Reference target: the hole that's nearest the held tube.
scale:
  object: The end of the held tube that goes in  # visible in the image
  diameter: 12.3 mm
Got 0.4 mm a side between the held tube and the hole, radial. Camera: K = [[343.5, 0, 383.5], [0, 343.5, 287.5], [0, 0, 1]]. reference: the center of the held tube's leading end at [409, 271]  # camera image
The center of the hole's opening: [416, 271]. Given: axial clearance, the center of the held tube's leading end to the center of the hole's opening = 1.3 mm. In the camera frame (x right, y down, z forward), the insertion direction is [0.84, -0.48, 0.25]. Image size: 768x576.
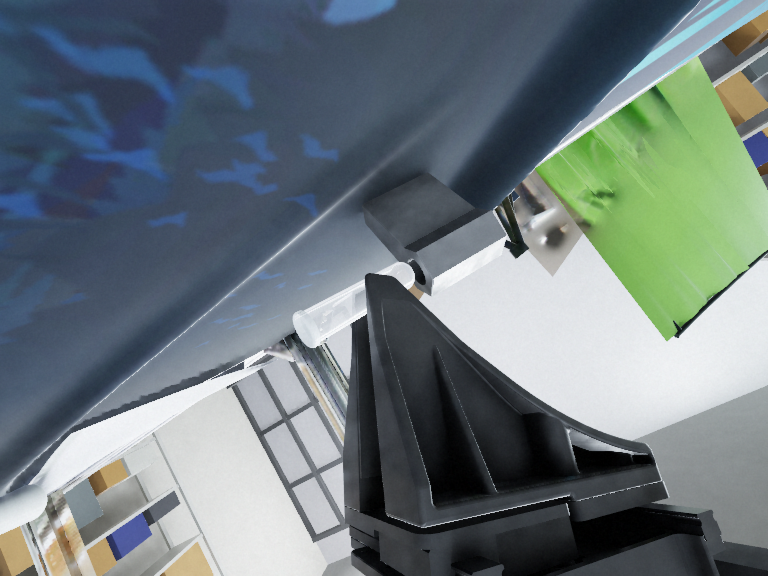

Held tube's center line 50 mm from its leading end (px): [312, 325]
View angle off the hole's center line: 69 degrees
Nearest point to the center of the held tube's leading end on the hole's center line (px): [414, 273]
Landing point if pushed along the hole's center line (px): [411, 270]
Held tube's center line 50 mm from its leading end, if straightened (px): [306, 330]
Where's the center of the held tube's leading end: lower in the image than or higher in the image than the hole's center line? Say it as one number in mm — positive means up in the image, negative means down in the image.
+1.6
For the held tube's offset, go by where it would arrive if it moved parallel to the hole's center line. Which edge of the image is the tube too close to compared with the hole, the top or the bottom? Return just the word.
top
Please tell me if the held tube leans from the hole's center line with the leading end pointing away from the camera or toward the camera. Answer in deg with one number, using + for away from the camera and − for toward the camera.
+19
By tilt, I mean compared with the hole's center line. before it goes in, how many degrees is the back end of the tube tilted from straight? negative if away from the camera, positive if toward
+19°
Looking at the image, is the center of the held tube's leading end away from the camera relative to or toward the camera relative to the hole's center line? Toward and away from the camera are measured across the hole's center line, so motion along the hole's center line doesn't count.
Away
